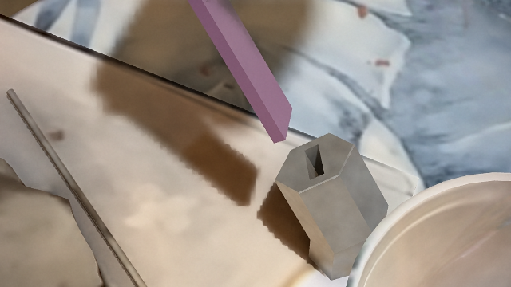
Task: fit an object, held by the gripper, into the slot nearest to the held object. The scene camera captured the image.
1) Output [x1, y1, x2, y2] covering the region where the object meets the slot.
[160, 10, 430, 280]
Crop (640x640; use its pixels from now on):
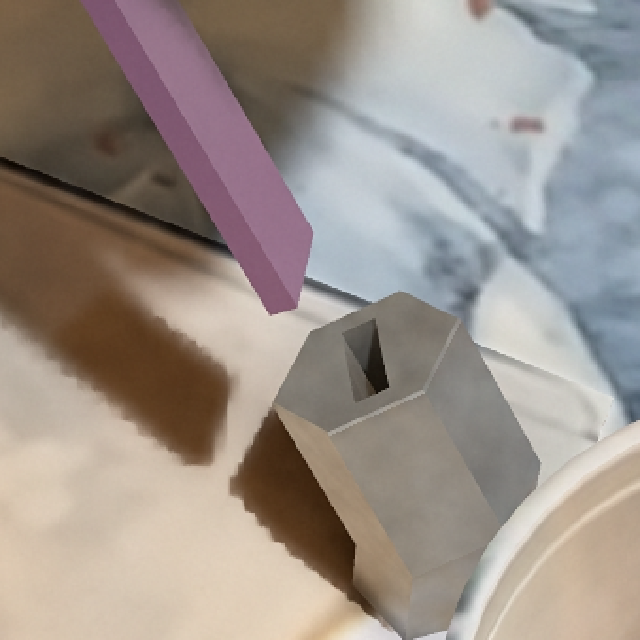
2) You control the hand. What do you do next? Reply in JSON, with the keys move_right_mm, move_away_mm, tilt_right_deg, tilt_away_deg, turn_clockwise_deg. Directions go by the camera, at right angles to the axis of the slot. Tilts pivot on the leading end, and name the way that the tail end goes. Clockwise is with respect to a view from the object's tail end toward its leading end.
{"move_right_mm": 3.2, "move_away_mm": 7.3, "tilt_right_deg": 0, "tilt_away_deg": 0, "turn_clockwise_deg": -15}
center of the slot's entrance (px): (364, 360)
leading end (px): (292, 273)
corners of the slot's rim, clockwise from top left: (341, 333), (374, 318), (389, 387), (354, 403)
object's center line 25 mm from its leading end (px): (223, 158)
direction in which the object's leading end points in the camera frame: [0.44, 0.73, 0.52]
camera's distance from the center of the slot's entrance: 68.7 cm
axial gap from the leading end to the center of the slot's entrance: 2.64 cm
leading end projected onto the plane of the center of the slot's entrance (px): (360, 390)
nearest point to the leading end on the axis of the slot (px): (297, 243)
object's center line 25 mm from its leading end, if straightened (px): (224, 158)
